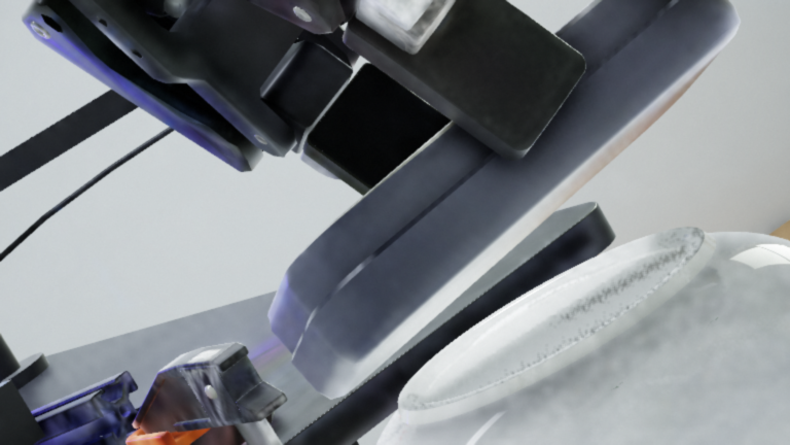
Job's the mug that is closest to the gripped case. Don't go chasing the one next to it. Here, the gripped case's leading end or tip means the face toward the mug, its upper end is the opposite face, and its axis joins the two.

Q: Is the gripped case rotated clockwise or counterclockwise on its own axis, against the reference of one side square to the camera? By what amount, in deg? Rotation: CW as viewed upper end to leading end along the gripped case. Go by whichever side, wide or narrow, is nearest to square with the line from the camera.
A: 19° counterclockwise
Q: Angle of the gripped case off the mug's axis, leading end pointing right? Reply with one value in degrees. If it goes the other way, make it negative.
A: 13
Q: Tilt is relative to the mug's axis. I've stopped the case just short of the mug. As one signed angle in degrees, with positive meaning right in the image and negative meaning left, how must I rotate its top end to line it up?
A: 13°
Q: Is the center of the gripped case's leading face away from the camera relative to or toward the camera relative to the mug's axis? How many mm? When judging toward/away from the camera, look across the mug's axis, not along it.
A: 7.8 mm toward
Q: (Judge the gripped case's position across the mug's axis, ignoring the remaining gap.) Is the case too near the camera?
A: Yes
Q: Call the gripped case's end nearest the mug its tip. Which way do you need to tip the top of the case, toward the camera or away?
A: toward
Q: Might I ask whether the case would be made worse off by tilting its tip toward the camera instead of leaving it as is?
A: Yes
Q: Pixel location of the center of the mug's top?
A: x=549, y=316
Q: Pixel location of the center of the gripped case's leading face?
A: x=536, y=218
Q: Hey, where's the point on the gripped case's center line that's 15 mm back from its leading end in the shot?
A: x=481, y=158
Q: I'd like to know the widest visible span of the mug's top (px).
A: 354
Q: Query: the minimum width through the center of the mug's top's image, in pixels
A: 71
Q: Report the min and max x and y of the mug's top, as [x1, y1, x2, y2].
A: [396, 225, 707, 412]
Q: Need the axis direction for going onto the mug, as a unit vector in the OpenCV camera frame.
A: [0.50, 0.86, 0.13]
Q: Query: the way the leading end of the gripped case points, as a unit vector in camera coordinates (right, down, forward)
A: [0.67, 0.74, -0.09]
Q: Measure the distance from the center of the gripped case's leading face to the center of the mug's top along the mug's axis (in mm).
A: 19.0
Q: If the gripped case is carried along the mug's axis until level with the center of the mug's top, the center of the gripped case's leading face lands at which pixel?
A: x=586, y=305
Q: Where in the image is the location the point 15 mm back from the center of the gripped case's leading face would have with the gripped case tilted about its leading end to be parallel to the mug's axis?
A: x=496, y=148
